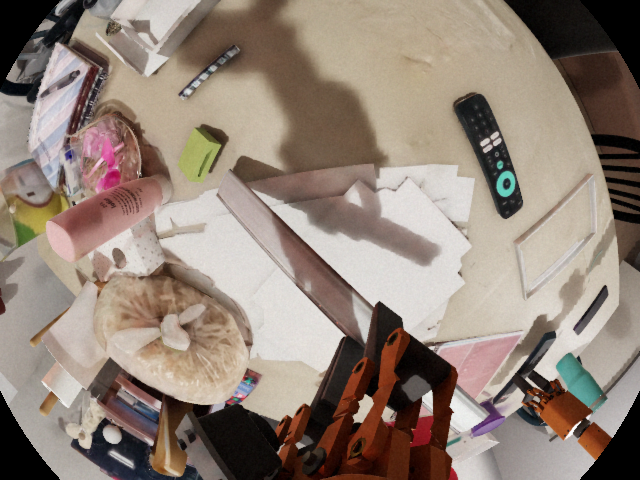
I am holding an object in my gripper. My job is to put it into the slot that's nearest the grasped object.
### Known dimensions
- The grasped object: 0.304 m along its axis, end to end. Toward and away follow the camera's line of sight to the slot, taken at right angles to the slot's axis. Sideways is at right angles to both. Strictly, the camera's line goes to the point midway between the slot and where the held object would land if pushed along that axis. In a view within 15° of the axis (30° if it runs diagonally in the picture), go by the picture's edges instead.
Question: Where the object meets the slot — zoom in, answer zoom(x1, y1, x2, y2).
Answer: zoom(190, 130, 320, 260)
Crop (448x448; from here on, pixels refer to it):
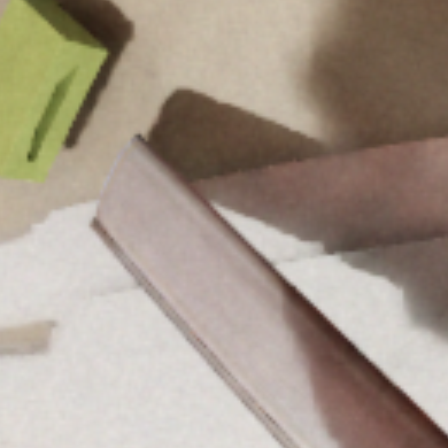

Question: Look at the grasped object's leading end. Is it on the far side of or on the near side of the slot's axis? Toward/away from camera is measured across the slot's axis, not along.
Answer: Far side

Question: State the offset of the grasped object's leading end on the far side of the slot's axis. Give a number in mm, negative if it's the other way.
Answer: 10

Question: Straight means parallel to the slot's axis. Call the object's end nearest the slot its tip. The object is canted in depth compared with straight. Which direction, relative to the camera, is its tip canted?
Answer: Away from the camera

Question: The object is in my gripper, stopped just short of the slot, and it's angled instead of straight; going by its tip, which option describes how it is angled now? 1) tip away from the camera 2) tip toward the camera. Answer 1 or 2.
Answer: 1

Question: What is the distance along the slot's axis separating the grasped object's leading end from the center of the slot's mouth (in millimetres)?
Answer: 29 mm

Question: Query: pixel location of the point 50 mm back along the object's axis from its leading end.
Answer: (205, 281)

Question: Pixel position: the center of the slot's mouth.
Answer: (49, 113)

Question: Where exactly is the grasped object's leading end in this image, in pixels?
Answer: (111, 179)

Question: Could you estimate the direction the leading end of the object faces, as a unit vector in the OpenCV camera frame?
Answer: [-0.69, -0.64, 0.33]
